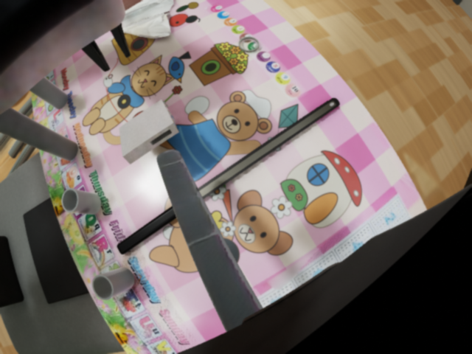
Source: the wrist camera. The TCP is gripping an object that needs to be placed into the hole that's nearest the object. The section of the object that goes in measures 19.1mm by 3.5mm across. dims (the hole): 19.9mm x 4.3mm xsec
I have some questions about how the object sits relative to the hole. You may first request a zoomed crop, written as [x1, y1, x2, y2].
[110, 100, 230, 220]
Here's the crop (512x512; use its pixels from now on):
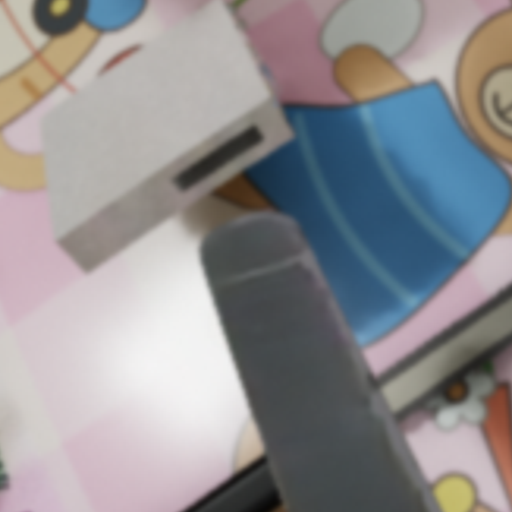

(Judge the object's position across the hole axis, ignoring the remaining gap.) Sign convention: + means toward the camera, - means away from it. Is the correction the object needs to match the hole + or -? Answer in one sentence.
The correction is +.

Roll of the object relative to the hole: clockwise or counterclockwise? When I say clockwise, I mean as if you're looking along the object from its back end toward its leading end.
clockwise

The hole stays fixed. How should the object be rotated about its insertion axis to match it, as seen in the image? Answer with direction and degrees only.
counterclockwise 19.5 degrees

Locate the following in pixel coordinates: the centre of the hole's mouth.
(217, 159)

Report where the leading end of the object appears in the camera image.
(242, 222)

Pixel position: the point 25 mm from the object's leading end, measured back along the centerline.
(276, 306)

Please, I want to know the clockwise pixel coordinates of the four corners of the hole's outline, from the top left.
(170, 179), (255, 123), (265, 139), (181, 193)

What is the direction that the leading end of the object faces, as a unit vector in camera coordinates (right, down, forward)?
[-0.44, -0.62, 0.65]

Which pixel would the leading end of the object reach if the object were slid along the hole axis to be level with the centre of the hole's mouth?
(221, 169)

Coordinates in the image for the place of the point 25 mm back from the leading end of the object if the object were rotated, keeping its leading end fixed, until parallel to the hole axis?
(277, 307)

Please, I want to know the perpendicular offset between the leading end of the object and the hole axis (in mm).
2.6 mm
